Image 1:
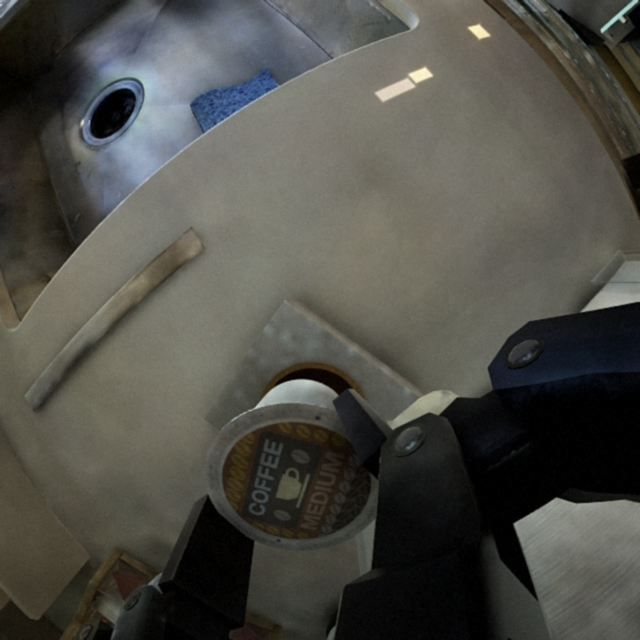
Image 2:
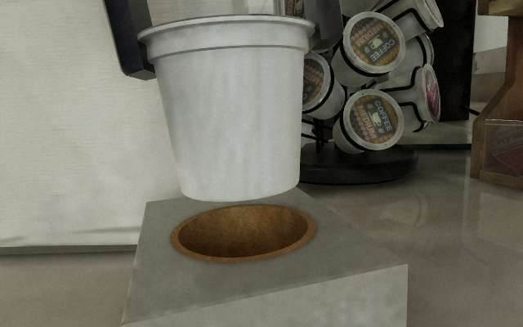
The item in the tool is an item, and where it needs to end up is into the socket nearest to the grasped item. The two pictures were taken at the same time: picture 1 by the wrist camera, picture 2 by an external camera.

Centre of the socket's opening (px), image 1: (312, 414)
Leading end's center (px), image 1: (302, 422)
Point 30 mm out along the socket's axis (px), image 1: (309, 446)
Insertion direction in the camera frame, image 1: [0.02, -0.09, 1.00]
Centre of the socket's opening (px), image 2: (243, 227)
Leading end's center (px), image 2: (240, 185)
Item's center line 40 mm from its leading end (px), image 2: (229, 53)
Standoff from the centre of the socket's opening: 15.8 mm
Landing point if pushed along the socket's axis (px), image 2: (244, 232)
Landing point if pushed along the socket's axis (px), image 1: (305, 408)
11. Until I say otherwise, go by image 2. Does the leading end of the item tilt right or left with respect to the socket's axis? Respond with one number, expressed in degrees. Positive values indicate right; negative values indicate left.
1
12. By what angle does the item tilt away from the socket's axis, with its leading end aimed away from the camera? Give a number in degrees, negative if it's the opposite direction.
-1
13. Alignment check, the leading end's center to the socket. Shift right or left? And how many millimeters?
Left, 0.2 mm
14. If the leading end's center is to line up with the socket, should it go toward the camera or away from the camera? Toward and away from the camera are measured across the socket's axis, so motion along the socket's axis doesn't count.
Away
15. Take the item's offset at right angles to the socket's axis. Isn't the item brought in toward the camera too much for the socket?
Yes
